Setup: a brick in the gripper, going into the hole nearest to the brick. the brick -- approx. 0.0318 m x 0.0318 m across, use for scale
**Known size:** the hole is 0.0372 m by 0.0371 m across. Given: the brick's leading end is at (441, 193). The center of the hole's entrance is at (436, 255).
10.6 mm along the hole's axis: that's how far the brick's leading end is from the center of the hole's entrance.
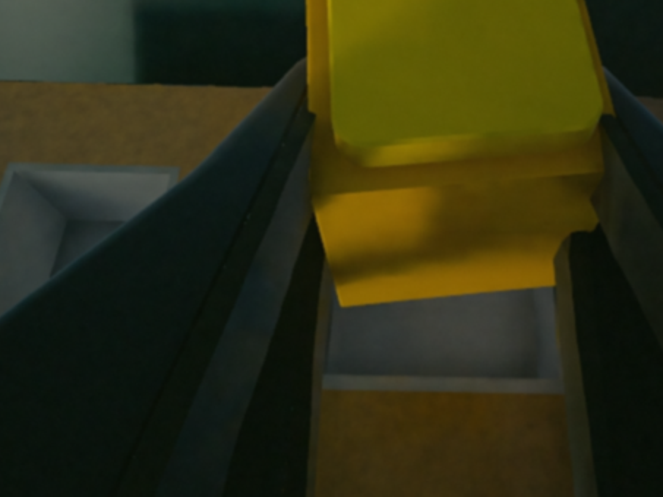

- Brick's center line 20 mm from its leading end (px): (447, 131)
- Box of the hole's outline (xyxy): [307, 149, 558, 379]
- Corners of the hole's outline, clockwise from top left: (332, 149), (544, 154), (558, 379), (307, 374)
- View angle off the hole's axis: 19°
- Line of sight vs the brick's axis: 24°
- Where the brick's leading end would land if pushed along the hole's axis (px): (439, 219)
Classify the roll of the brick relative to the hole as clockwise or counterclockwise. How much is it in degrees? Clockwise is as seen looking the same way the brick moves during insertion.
7° counterclockwise
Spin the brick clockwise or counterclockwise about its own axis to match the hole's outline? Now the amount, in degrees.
7° clockwise
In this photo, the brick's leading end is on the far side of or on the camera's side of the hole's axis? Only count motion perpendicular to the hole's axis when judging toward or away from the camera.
Far side
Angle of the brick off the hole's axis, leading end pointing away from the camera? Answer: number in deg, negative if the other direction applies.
0
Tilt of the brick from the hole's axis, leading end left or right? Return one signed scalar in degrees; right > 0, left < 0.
-1
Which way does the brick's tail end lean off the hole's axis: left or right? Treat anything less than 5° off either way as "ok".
ok
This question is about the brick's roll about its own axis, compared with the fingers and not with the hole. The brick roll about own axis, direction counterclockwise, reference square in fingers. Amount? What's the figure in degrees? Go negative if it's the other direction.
+7
